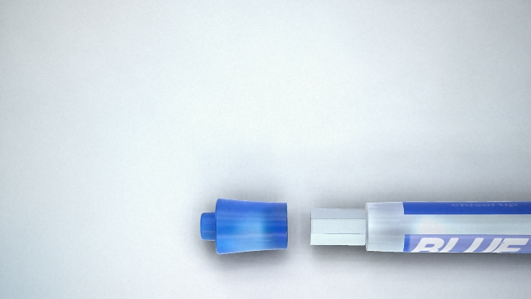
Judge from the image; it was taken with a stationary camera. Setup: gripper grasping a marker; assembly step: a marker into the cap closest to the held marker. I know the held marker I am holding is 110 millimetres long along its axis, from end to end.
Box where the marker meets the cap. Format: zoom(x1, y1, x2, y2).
zoom(270, 129, 440, 299)
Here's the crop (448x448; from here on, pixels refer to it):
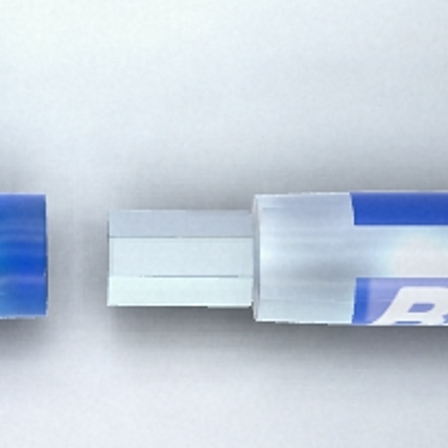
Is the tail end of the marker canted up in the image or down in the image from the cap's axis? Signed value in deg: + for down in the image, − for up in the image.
0
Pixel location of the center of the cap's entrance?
(46, 255)
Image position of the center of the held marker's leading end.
(107, 258)
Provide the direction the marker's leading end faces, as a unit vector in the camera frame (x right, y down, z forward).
[-1.00, 0.00, 0.04]
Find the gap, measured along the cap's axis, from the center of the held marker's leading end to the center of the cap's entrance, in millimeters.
7.9 mm
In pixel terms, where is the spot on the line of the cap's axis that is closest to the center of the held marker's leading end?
(107, 254)
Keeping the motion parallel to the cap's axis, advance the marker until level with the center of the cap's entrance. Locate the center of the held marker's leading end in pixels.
(46, 258)
